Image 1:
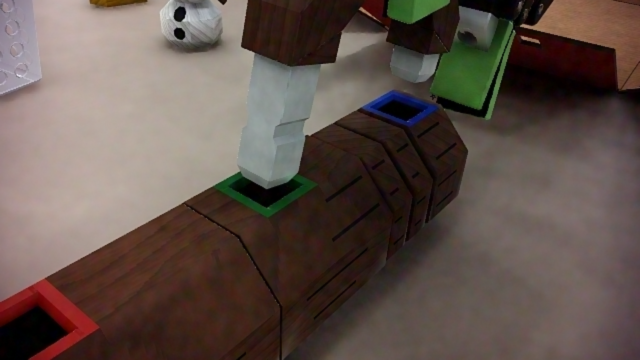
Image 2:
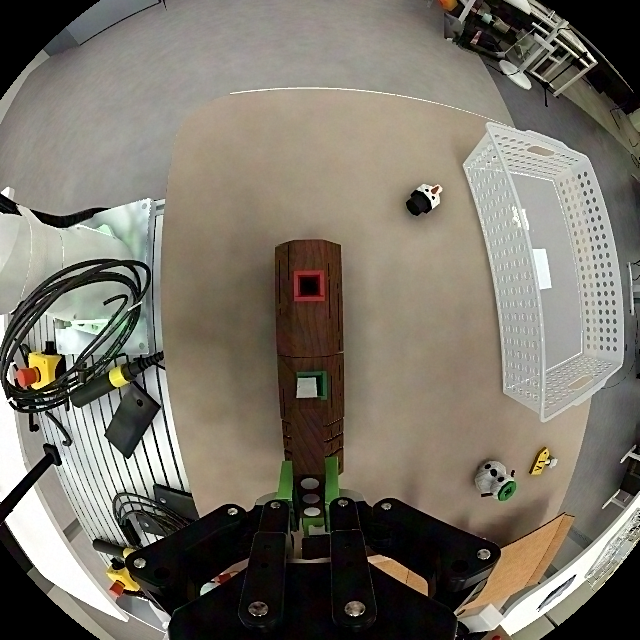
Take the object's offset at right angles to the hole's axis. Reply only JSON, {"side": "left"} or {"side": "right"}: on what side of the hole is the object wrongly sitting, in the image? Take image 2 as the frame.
{"side": "left"}

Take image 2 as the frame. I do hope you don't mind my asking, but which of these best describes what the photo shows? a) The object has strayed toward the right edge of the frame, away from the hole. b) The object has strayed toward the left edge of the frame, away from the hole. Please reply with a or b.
b

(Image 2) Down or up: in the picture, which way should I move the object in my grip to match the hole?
down

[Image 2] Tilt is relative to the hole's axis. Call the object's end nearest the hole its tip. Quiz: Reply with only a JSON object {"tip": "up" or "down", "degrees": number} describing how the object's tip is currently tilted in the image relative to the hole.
{"tip": "up", "degrees": 13}

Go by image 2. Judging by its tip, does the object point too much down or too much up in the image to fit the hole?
up
